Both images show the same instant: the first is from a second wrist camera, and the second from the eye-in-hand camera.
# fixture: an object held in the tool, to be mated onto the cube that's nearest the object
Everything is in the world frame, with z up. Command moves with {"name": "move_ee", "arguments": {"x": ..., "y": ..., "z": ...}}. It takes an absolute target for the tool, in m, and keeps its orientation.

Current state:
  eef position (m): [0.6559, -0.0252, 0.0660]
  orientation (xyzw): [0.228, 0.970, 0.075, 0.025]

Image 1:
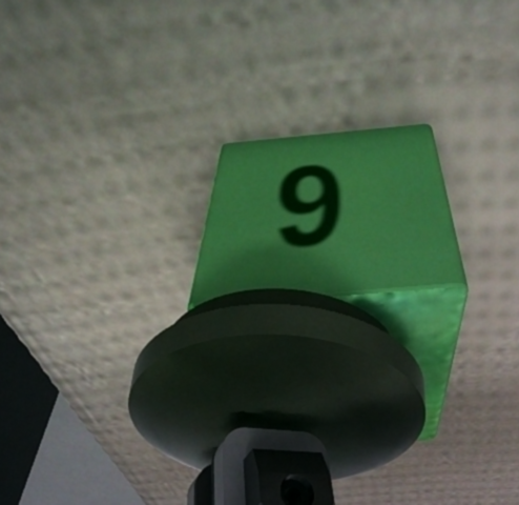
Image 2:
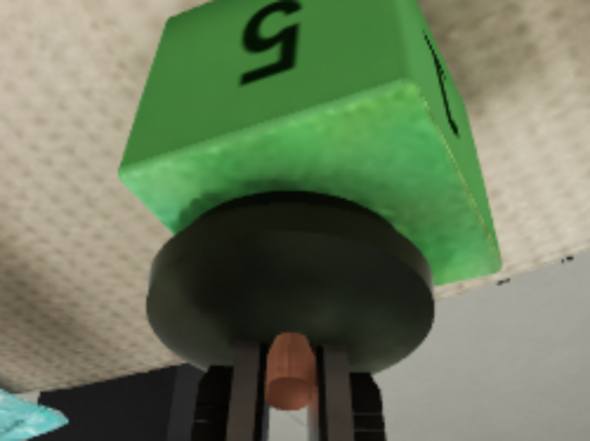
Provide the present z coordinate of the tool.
0.0660
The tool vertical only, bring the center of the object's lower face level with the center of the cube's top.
{"name": "move_ee", "arguments": {"x": 0.6559, "y": -0.0252, "z": 0.0641}}
